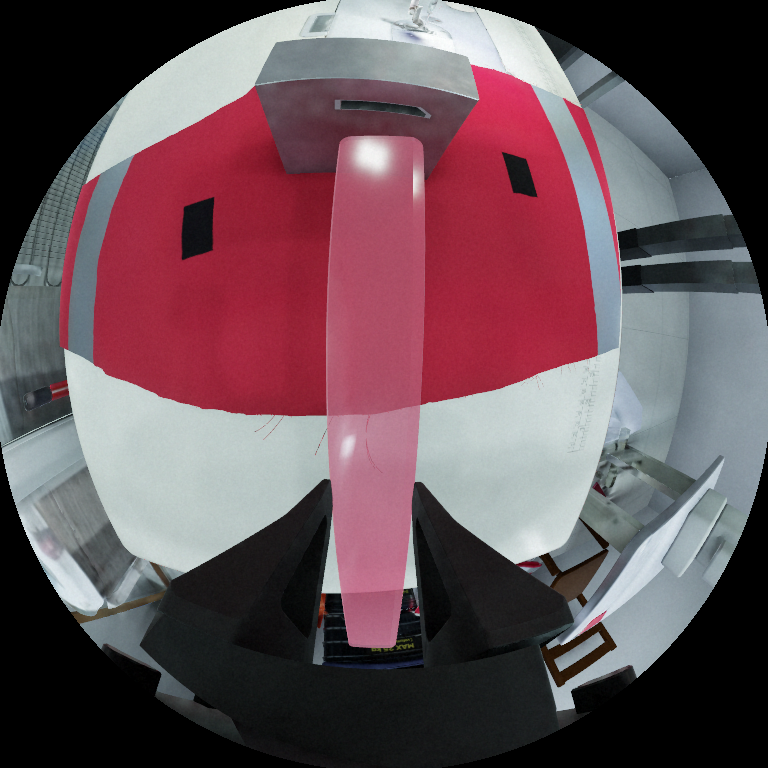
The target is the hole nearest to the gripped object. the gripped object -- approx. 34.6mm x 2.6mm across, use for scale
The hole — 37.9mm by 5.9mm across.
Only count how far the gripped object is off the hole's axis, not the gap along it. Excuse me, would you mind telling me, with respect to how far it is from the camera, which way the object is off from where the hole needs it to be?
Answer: Too far from the camera

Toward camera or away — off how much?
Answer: 3.2 mm away from the camera.

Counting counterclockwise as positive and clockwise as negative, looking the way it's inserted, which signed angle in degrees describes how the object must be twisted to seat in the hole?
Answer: -8.1°

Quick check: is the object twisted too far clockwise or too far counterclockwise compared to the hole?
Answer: counterclockwise
